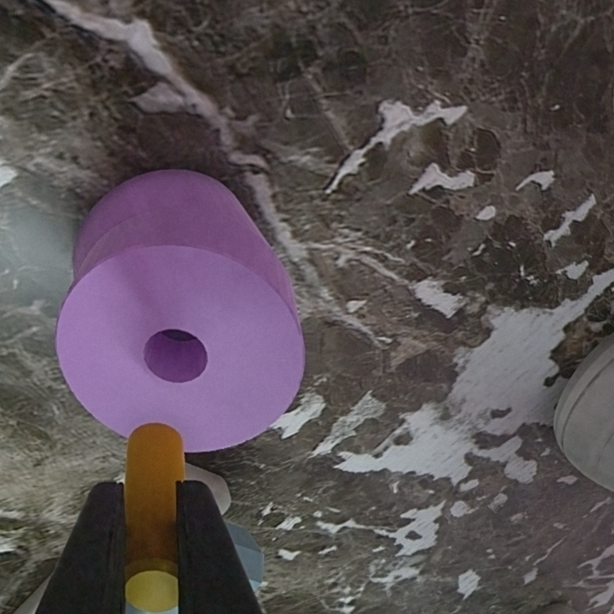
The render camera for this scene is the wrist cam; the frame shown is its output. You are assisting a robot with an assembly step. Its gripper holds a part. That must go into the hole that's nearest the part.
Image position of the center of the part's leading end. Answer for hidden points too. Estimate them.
[155, 440]

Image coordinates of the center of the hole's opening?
[175, 356]

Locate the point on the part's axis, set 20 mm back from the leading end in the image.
[154, 524]

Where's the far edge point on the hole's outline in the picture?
[171, 382]

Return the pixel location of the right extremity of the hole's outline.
[207, 362]

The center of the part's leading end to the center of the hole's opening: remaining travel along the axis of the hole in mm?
14.3 mm

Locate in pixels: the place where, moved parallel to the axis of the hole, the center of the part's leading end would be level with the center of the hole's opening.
[163, 395]

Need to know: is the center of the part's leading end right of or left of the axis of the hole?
Left

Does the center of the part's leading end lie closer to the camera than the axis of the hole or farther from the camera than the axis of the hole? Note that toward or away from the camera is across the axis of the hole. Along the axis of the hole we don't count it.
Farther

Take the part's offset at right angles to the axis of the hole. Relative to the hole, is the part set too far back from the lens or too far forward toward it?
Too far back from the lens, 11.6 mm.

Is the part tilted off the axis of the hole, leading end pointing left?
Yes

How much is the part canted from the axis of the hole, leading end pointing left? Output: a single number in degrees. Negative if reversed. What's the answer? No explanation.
7

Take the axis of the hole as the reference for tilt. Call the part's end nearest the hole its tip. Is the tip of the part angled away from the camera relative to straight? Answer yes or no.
yes

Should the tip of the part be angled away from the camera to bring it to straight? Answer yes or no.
no

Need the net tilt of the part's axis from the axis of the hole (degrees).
7
